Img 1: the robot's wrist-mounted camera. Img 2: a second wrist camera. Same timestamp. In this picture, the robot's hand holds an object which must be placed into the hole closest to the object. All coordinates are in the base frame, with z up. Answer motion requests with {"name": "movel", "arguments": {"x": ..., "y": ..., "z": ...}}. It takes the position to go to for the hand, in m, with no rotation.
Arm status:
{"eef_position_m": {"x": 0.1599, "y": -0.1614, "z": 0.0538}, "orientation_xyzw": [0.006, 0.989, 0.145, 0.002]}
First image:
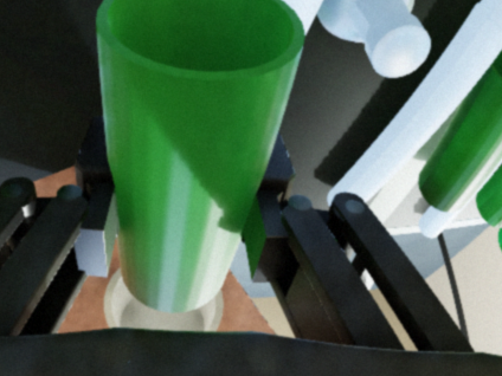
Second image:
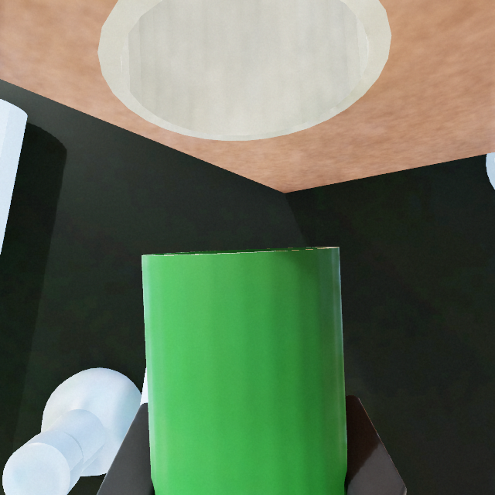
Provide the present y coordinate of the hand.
-0.1614 m
